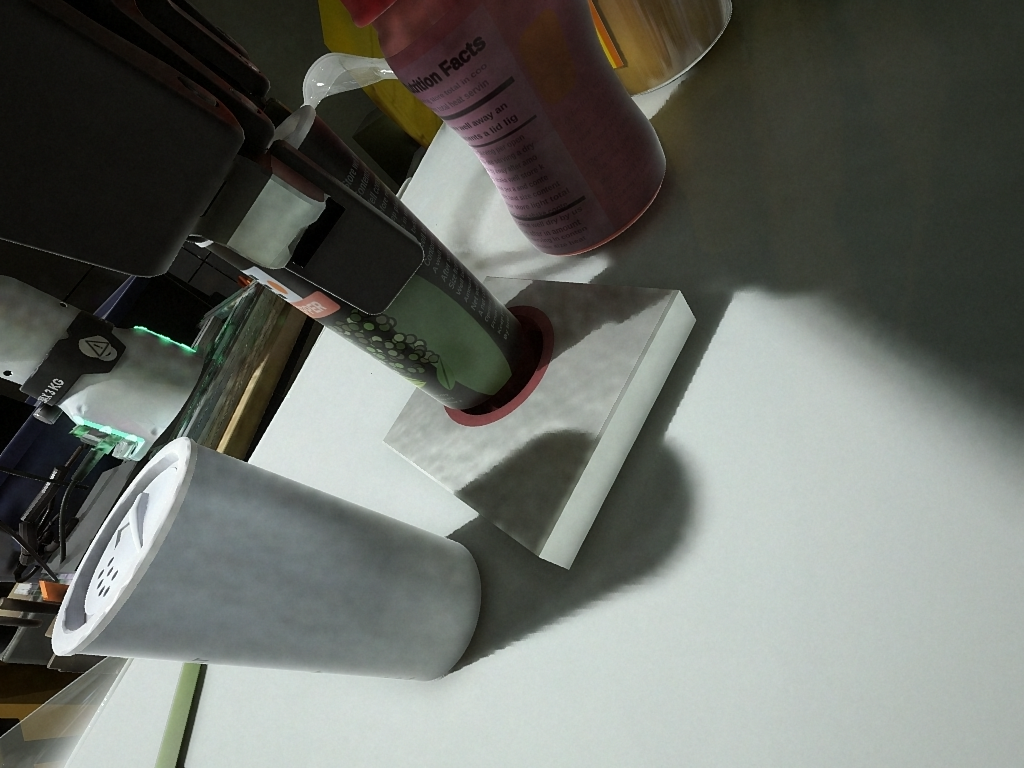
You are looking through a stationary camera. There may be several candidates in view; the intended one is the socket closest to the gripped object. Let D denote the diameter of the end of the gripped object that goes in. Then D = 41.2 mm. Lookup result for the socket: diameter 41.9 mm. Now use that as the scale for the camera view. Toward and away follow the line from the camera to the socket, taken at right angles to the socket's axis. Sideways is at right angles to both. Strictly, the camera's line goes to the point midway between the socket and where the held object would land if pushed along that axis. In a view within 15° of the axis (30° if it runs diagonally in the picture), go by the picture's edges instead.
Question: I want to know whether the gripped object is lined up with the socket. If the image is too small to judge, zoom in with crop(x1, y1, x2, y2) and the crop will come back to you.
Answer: crop(350, 230, 600, 480)
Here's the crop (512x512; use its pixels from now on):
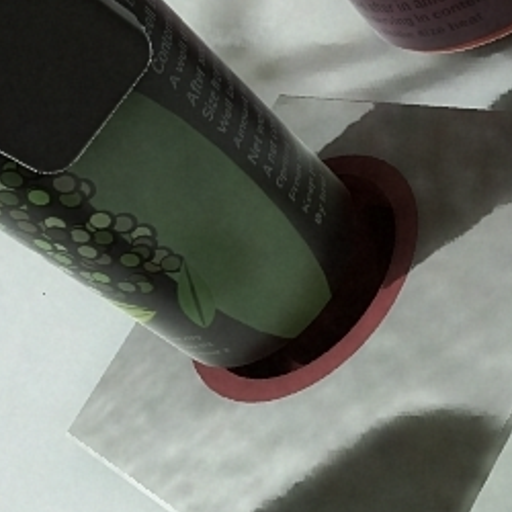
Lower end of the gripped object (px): (261,264)
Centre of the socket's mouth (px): (295,272)
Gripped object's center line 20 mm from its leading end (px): (186,203)
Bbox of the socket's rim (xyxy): [205, 174, 394, 378]
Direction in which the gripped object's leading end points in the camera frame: [0.56, 0.47, 0.68]
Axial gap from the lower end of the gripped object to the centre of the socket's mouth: 3 mm
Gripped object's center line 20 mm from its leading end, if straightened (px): (184,202)
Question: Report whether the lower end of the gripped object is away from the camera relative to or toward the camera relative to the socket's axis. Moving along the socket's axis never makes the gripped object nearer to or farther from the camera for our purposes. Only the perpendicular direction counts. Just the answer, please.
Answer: Away
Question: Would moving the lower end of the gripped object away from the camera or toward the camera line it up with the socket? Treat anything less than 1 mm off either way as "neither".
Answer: Toward
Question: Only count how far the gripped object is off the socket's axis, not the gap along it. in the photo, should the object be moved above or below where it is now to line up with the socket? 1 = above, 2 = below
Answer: 1
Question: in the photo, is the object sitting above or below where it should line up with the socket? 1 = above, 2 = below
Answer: 2
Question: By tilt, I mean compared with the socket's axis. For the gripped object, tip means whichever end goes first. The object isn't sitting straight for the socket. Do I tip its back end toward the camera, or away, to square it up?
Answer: Away
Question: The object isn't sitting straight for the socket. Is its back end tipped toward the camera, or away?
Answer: Toward
